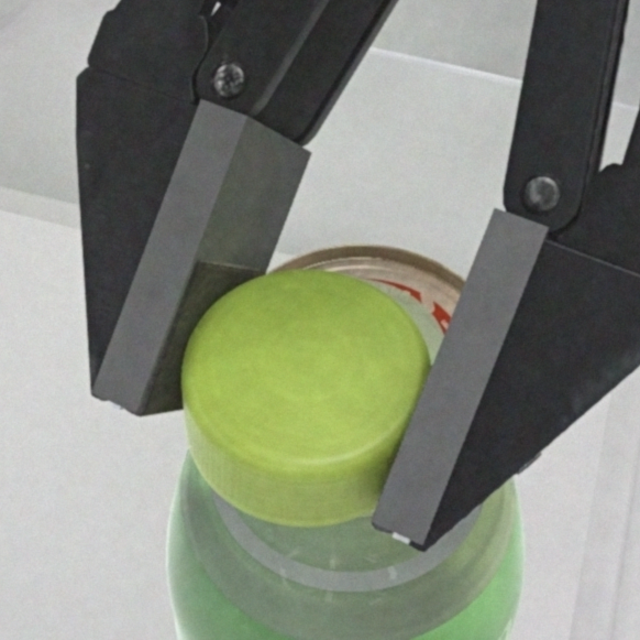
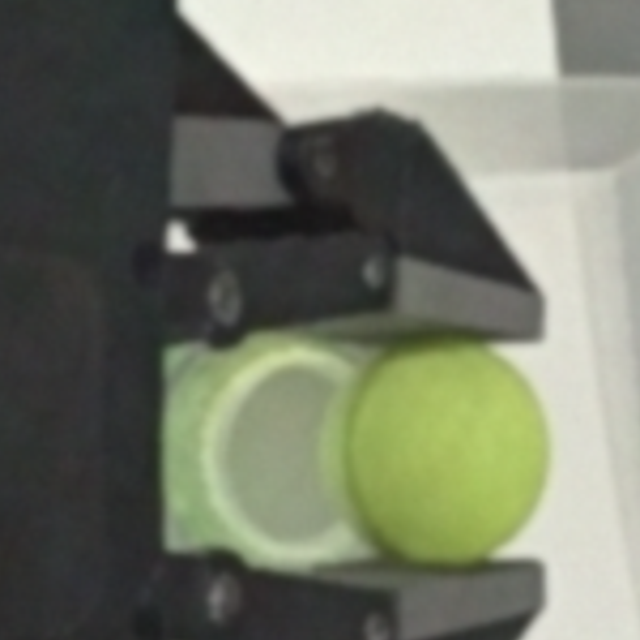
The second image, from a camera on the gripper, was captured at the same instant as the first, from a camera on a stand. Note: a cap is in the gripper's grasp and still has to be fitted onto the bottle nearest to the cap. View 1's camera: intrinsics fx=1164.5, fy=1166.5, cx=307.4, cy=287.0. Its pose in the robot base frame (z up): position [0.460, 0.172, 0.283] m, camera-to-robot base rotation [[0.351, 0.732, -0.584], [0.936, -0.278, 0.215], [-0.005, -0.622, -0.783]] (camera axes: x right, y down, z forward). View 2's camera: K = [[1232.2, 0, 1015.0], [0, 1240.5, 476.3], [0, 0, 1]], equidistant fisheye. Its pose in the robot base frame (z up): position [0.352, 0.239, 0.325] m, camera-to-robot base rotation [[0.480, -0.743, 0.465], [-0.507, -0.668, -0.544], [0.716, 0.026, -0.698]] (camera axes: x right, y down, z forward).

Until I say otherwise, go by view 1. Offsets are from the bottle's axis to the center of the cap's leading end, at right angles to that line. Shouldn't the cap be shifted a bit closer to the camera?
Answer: No
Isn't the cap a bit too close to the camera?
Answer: Yes
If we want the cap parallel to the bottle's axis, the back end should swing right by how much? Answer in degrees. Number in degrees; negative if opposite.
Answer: -1
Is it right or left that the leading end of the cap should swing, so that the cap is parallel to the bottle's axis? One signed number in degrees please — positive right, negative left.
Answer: 1
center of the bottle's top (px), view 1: (352, 352)
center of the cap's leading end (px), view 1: (306, 417)
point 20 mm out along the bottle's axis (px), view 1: (356, 256)
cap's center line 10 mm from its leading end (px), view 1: (307, 372)
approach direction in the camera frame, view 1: [0.00, 0.62, 0.78]
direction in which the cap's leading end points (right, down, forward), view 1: [-0.01, 0.62, 0.79]
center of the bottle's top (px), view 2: (316, 456)
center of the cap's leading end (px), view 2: (423, 452)
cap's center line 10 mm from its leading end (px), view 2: (446, 452)
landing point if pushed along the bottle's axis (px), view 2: (413, 452)
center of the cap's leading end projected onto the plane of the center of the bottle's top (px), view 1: (306, 436)
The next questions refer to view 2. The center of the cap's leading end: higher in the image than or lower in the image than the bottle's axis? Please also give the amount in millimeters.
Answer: 1.0 mm higher
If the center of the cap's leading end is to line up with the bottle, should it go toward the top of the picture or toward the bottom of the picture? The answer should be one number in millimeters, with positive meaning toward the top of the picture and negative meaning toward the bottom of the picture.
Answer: -1.0
